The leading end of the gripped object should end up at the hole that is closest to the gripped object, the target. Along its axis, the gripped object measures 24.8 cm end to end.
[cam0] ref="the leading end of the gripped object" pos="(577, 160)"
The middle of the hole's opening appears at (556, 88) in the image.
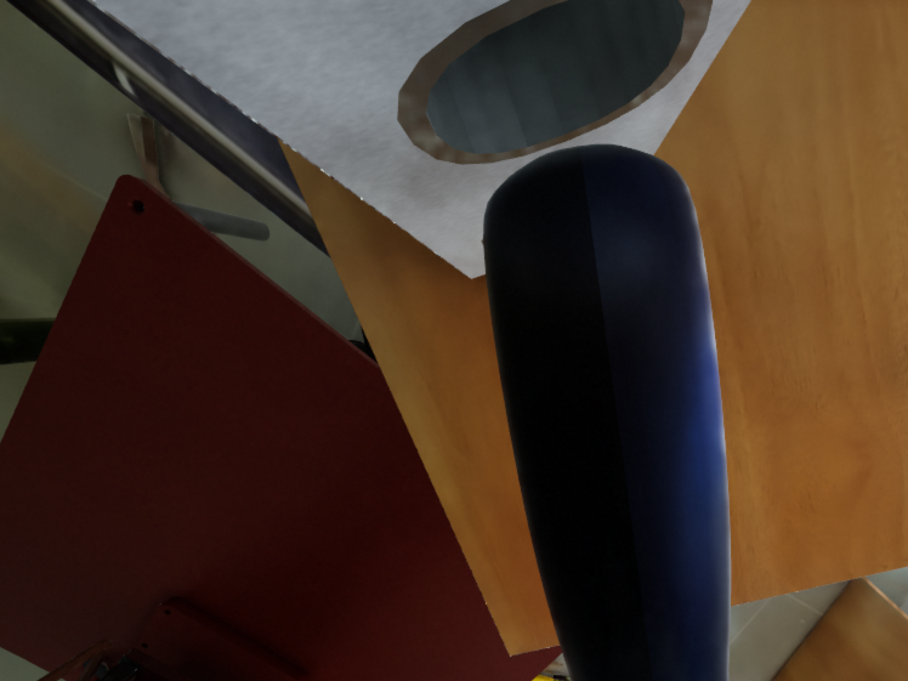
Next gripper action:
Swing the gripped object's rear end 10° right, pivoting on its leading end. Move the gripped object 5.0 mm away from the camera. Then slide it straight in.
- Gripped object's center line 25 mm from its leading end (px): (607, 358)
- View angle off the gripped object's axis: 75°
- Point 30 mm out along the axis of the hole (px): (627, 317)
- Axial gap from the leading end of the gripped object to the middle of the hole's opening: 9.8 mm
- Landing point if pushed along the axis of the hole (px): (549, 70)
